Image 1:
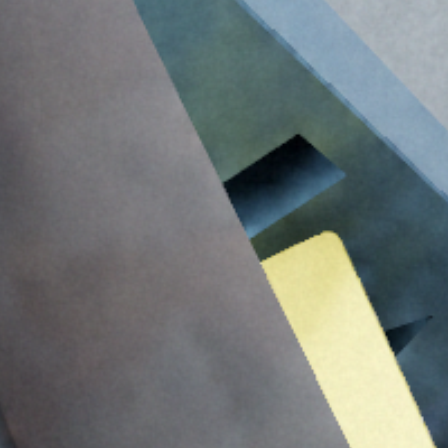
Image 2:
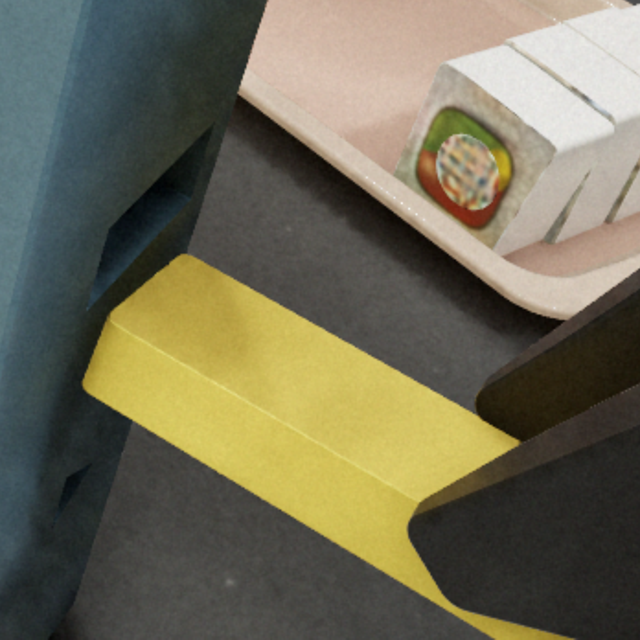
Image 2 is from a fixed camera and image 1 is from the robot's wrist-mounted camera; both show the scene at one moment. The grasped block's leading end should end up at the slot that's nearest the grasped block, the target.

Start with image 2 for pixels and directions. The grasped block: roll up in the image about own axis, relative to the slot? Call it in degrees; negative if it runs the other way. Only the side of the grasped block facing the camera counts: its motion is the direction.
+13.7
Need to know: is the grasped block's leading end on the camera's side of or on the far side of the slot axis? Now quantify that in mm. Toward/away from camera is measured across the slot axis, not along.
5 mm to the far side
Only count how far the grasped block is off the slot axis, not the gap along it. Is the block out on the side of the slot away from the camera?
Yes
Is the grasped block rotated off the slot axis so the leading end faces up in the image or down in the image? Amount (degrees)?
1.1° up
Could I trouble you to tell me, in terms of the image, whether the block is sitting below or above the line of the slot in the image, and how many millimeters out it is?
Below, 12 mm
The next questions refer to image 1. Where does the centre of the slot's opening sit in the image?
(226, 218)
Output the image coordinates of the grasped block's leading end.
(252, 285)
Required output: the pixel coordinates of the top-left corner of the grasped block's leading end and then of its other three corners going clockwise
(150, 312), (333, 226), (351, 260), (175, 342)
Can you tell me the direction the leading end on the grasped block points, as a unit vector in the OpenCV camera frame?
[-0.34, -0.76, 0.55]
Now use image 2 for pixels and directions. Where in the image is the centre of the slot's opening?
(152, 212)
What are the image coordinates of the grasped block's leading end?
(131, 314)
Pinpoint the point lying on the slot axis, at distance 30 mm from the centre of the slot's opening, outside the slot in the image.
(379, 332)
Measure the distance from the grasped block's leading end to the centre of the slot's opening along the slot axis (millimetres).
2
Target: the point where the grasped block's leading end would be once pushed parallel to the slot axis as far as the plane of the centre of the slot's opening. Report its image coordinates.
(114, 305)
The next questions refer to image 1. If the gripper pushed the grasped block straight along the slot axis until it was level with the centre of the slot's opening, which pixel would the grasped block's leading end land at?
(246, 270)
